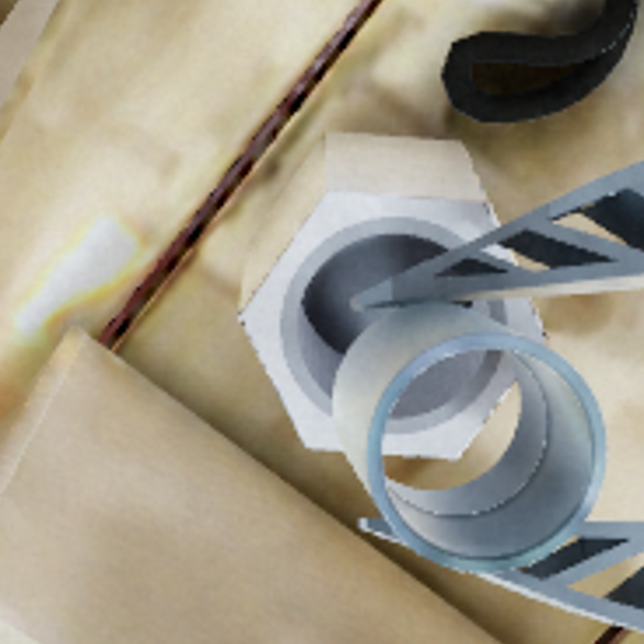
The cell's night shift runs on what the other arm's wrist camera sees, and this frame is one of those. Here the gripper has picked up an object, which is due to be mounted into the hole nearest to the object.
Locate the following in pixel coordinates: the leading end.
(432, 403)

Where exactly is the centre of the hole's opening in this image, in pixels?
(393, 327)

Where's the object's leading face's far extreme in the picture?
(450, 501)

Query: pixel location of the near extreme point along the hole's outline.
(378, 234)

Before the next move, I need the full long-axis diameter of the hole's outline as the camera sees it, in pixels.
193 px

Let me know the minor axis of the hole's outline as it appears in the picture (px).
184 px

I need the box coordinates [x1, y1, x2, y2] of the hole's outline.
[297, 233, 489, 419]

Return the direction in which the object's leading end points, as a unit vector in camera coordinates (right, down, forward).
[-0.07, -0.12, 0.99]

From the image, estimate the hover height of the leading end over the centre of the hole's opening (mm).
35.0 mm

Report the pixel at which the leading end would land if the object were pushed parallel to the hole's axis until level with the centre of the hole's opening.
(420, 334)

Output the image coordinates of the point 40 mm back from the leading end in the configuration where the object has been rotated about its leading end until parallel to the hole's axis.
(451, 505)

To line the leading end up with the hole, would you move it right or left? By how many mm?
Left, 4.0 mm

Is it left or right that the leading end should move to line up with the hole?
Left

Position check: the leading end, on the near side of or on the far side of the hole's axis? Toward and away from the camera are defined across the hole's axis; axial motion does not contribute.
Far side

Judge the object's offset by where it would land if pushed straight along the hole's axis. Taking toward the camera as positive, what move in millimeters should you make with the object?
1.8 mm

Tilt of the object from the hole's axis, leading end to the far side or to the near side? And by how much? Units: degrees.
Far side, 10°

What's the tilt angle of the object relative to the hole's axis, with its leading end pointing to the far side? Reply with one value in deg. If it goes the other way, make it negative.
10

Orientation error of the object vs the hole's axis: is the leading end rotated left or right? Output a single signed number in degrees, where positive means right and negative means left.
-6

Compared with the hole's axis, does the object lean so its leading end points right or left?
Left
